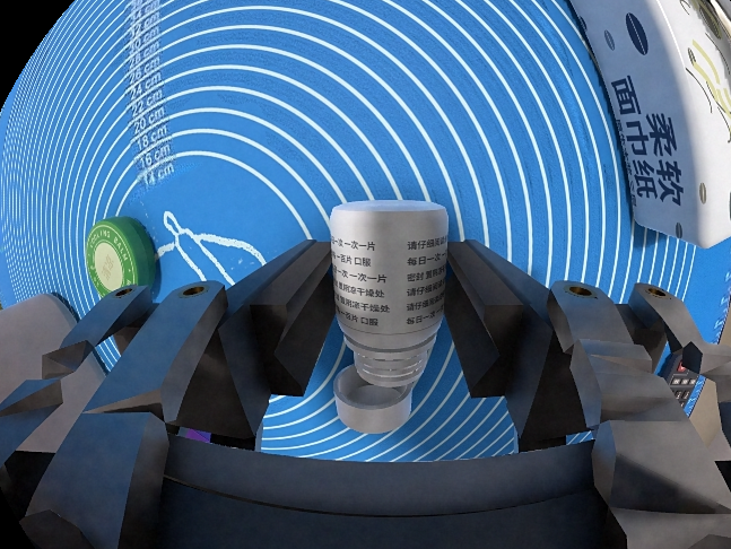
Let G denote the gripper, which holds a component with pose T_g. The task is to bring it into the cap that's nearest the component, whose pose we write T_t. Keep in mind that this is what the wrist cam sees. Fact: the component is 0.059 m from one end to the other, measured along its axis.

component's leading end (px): [390, 366]
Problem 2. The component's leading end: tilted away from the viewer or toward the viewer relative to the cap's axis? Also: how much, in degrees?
1° toward
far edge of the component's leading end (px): [389, 349]
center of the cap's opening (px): [372, 381]
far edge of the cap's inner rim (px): [372, 362]
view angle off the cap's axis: 51°
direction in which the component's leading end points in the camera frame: [-0.01, 0.93, 0.38]
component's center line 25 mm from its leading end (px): [389, 305]
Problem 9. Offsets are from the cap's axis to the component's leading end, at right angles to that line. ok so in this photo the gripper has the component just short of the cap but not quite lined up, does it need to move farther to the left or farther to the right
farther to the left
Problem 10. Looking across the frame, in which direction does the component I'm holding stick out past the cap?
To the right.
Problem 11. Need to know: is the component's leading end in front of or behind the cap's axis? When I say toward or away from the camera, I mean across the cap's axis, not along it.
in front
